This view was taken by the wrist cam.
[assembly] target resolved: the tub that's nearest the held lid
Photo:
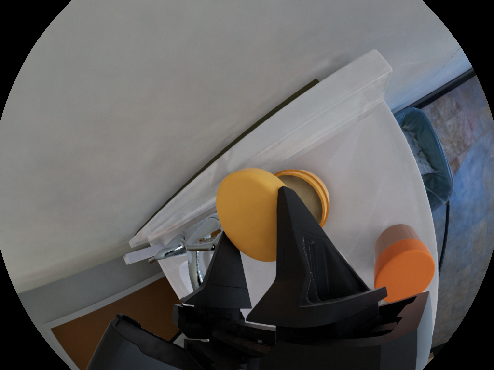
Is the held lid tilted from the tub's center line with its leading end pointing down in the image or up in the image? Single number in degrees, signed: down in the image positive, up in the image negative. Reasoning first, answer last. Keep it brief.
Leading end at (258, 214)
10 mm back along its center line: (249, 220)
If it were straight, that would be at (251, 219)
The difference has a component of 1.5 px down in the image
At about 1.26 px/mm, that's 1.5 / 1.26 = 1.2 mm
Its tail end leans asin(1.2 / 10) = 7° that way, so its leading end points up in the image
Answer: -7
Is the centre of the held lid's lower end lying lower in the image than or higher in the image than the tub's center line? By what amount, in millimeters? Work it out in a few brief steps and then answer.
Leading end at (258, 214), tub at (288, 209)
Gap along the axis ≈ 33.6 mm
Pushed straight on, it lands at (276, 203)
Its miss has a component of 4.3 px up in the image
Scale that way ≈ 1.03 px/mm
Offset = 4.3 / 1.03 = 4.2 mm
Answer: higher, 4.2 mm
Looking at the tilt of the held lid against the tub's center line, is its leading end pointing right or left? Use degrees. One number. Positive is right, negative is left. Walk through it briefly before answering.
Leading end at (258, 214)
10 mm back along its center line: (249, 220)
If it were straight, that would be at (251, 219)
The difference has a component of 1.5 px left
At about 1.21 px/mm, that's 1.5 / 1.21 = 1.2 mm
Its tail end leans asin(1.2 / 10) = 7° that way, so its leading end points right
Answer: 7
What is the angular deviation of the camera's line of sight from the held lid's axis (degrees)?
46 degrees
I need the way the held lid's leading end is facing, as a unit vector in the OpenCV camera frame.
[0.65, -0.28, 0.71]
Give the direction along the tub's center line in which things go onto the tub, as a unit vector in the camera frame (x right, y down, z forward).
[0.55, -0.18, 0.81]
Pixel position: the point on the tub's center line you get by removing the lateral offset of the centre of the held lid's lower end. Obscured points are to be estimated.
(272, 223)
